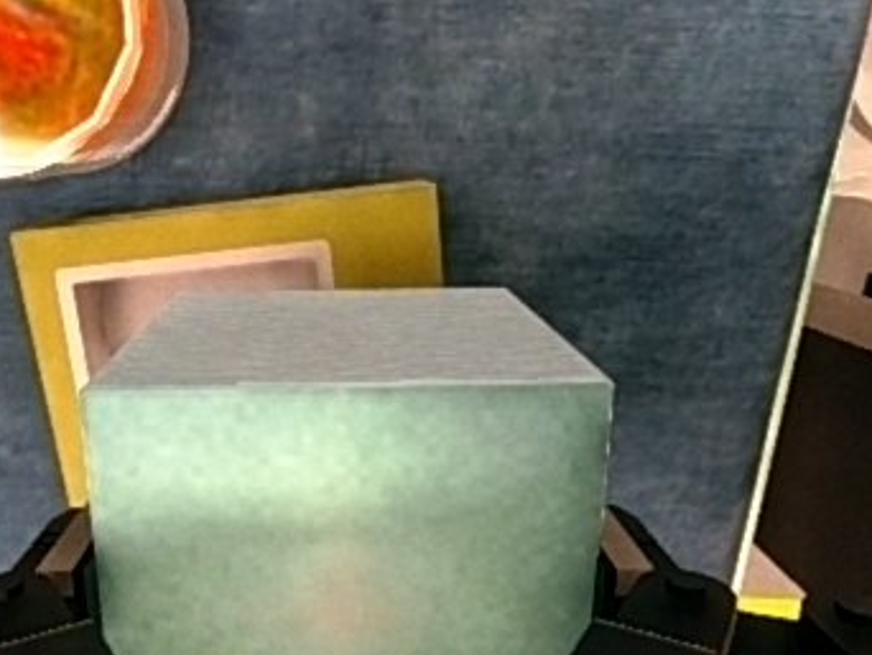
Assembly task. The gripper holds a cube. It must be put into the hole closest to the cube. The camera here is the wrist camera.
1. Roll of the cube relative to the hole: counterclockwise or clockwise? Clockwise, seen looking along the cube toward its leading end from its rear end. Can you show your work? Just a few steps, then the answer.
Across its leading end, its midline runs from [182, 450] to [500, 447]
Matched to the hole, that would run from [184, 464] to [499, 432]
So it's rolled about 5° clockwise
Answer: clockwise

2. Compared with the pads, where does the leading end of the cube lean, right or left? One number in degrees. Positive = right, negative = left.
0

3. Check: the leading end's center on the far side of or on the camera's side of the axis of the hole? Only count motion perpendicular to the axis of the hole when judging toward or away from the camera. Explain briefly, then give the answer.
Leading end at [340, 448], hole at [211, 390]
Gap along the axis ≈ 68.2 mm
Pushed straight in, it lands at [339, 370]
Its miss has a component of 51.9 px towards the camera
Scale that way ≈ 3.16 px/mm
Offset = 51.9 / 3.16 = 16.4 mm
Answer: camera's side
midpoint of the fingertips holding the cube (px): [343, 526]
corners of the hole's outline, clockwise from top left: [68, 283], [315, 255], [343, 489], [115, 512]
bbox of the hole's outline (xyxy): [68, 255, 343, 512]
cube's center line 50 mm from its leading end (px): [341, 552]
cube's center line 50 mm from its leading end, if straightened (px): [342, 553]
